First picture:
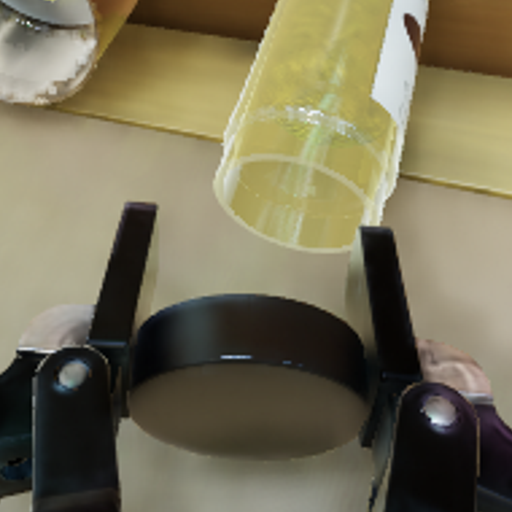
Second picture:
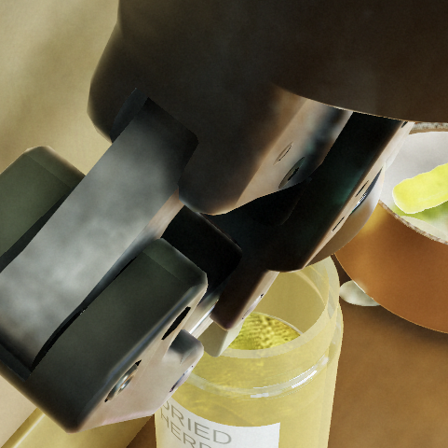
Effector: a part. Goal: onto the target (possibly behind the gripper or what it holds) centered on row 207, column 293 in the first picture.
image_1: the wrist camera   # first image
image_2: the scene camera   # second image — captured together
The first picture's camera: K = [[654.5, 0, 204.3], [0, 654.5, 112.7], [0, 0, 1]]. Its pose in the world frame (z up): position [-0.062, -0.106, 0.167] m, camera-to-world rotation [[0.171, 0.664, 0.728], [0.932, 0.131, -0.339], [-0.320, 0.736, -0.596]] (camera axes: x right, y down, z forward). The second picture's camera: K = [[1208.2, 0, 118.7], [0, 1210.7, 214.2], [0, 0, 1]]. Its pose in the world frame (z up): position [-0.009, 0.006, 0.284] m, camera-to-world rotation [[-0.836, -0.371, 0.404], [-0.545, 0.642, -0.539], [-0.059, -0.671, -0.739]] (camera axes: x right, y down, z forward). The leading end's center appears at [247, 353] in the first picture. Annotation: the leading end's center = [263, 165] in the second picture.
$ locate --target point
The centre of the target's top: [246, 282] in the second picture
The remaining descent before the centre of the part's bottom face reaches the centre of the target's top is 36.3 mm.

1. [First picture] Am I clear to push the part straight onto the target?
No. Tilt the part's tail end 15 degrees to the left and 8 degrees away from the viewer, pivoting on its leading end. Shift the part 2.7 mm away from the viewer. Then guide it straight on.
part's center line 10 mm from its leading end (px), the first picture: [246, 406]
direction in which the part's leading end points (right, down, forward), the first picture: [0.06, -0.69, 0.72]
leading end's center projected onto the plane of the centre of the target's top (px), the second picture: [258, 288]
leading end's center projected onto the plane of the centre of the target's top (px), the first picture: [292, 200]
